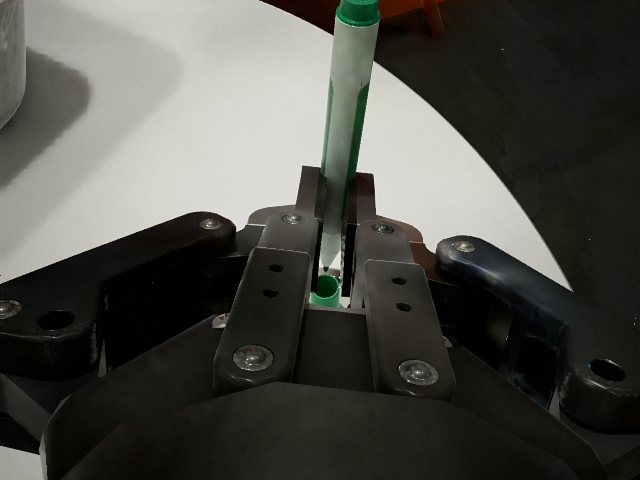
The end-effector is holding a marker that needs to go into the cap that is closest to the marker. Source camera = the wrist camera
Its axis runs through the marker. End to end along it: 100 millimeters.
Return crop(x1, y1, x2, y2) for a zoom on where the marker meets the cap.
crop(240, 190, 380, 330)
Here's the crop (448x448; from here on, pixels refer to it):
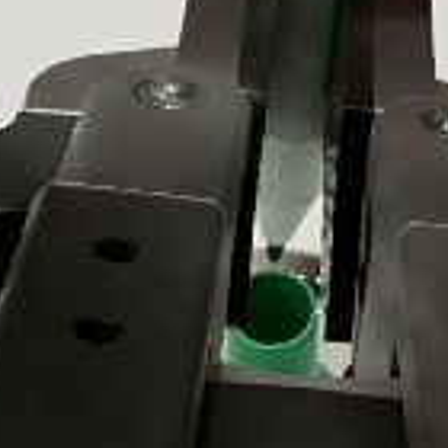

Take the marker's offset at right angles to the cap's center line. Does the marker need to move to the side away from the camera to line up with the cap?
Yes

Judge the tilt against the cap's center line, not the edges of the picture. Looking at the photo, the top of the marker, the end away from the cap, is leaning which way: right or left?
right

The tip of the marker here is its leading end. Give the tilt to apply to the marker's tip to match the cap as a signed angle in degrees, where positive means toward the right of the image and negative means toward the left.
+5°

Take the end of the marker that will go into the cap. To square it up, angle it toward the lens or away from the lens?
Away from the lens
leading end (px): (273, 265)
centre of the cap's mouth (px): (271, 308)
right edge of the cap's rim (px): (312, 308)
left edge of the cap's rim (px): (229, 308)
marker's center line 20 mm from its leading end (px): (289, 139)
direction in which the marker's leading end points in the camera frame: [-0.07, 0.67, 0.74]

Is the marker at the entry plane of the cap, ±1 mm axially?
no
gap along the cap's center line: 14 mm
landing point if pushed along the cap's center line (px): (273, 326)
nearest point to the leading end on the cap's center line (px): (270, 246)
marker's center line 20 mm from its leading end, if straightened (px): (272, 163)
